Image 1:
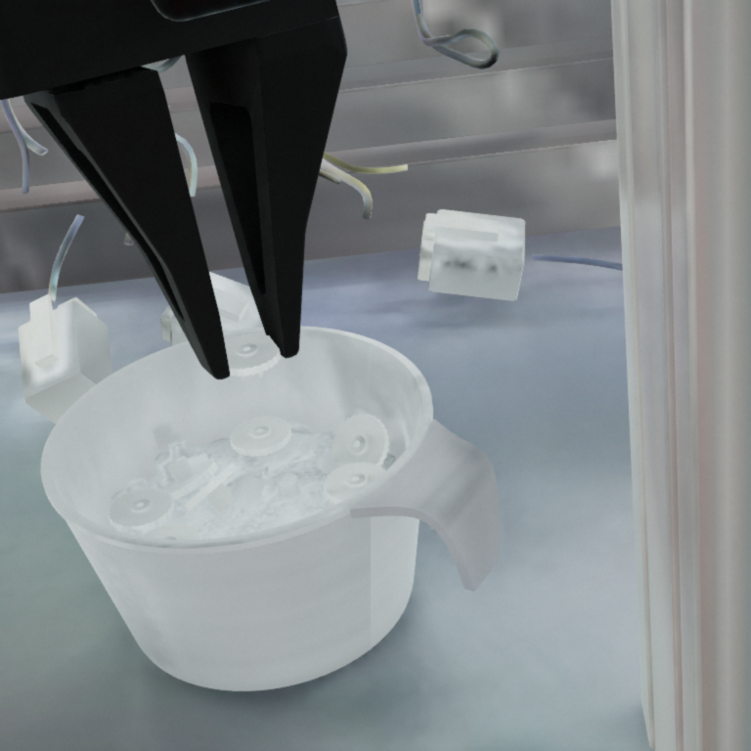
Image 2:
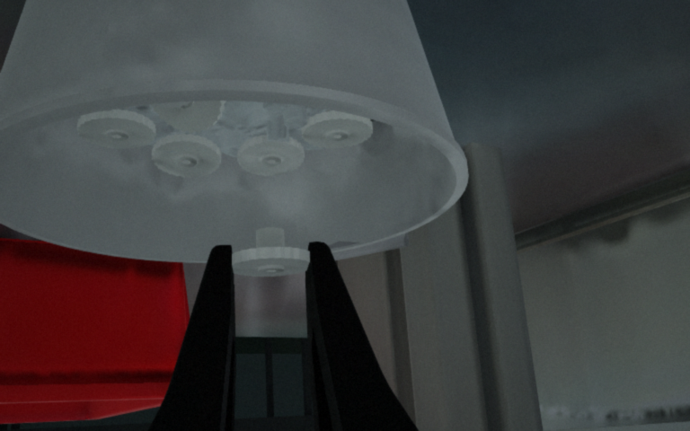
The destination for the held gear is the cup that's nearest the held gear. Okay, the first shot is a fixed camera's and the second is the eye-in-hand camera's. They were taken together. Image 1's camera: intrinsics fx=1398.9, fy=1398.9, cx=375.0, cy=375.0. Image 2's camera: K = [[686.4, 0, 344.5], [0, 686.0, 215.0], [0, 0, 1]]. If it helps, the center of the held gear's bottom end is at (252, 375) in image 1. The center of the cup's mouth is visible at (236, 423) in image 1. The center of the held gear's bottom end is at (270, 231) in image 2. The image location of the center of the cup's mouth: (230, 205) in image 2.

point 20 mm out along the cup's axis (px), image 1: (220, 350)
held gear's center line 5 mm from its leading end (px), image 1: (248, 358)
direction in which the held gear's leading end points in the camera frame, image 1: [0.12, 0.84, 0.53]
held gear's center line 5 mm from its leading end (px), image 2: (270, 257)
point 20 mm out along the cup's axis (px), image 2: (231, 306)
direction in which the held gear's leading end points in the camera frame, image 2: [-0.06, -0.96, 0.28]
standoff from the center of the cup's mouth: 7 mm
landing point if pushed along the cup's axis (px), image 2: (268, 194)
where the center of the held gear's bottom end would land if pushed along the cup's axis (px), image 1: (257, 401)
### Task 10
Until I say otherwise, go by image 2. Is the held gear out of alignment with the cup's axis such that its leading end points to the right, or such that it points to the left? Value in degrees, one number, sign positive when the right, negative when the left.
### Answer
0
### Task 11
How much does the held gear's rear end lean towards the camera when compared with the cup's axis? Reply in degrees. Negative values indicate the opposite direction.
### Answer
-1
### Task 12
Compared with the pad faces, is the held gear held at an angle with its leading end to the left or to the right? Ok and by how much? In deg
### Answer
0°
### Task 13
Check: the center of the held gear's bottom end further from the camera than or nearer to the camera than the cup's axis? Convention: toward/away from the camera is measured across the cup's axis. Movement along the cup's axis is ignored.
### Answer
nearer
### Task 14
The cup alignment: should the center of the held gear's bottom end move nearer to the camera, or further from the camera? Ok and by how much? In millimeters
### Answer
further, 6 mm
